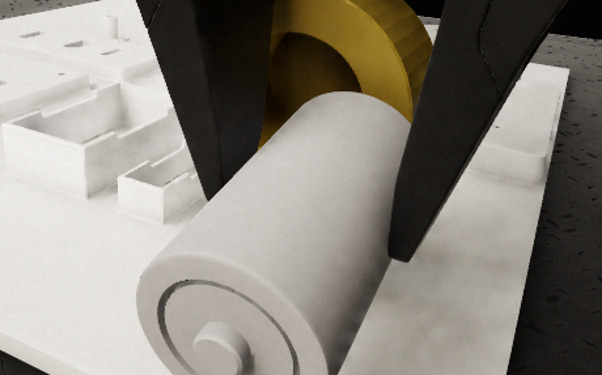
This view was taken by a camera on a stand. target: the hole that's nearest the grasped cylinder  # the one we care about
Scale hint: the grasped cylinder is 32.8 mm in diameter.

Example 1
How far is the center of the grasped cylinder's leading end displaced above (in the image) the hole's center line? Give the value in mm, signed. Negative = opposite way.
-8.7
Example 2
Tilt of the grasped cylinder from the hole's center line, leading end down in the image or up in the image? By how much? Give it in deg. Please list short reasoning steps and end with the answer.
Leading end at x=354, y=158
50 mm back along its center line: x=251, y=307
If it were straight, that would be at x=246, y=270
The difference has a component of 38.6 px down in the image
At about 5.42 px/mm, that's 38.6 / 5.42 = 7.1 mm
Its back end leans asin(7.1 / 50) = 8° that way, so its leading end points up in the image
So: 8 degrees up
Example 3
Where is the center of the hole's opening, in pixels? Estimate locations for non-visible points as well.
x=294, y=105
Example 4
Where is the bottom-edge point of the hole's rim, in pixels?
x=293, y=172
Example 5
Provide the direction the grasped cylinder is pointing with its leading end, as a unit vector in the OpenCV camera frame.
[0.43, -0.46, 0.78]
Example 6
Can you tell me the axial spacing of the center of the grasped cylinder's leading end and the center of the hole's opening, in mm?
4.1
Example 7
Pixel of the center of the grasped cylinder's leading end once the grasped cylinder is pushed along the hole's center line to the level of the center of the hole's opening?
x=360, y=152
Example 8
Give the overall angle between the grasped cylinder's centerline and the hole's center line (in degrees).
8
